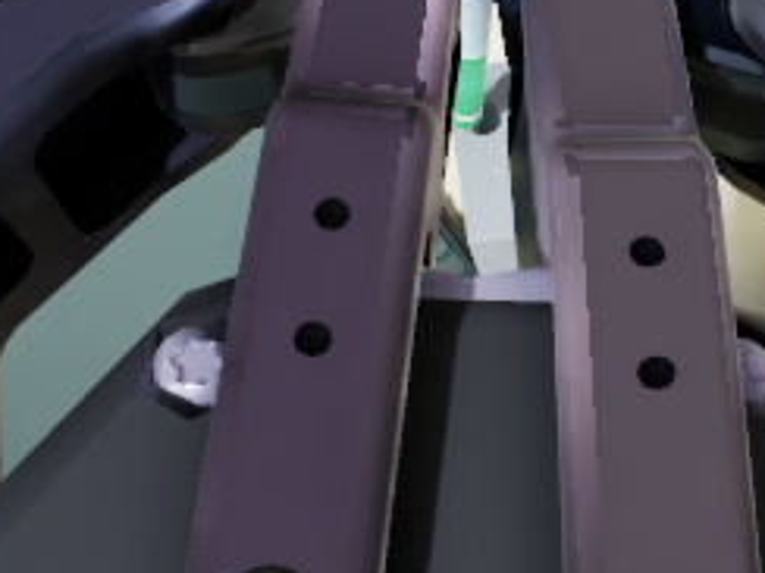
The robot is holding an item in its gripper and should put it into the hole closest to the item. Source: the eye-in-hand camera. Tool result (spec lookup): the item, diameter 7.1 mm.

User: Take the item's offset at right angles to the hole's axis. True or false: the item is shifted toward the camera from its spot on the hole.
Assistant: True

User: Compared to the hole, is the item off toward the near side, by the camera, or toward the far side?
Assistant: Toward the near side, 3 mm.

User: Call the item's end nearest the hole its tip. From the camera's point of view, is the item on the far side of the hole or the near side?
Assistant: The near side

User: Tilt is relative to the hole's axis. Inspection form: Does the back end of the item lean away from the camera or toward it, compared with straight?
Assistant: The back end leans 7° toward the camera.

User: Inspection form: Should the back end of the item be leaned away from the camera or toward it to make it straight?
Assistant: The back end should be leaned 7° away from the camera.

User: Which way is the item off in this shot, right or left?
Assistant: It's off to the left.

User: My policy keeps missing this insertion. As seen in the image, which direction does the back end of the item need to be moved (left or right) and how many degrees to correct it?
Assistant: Left, 6 degrees
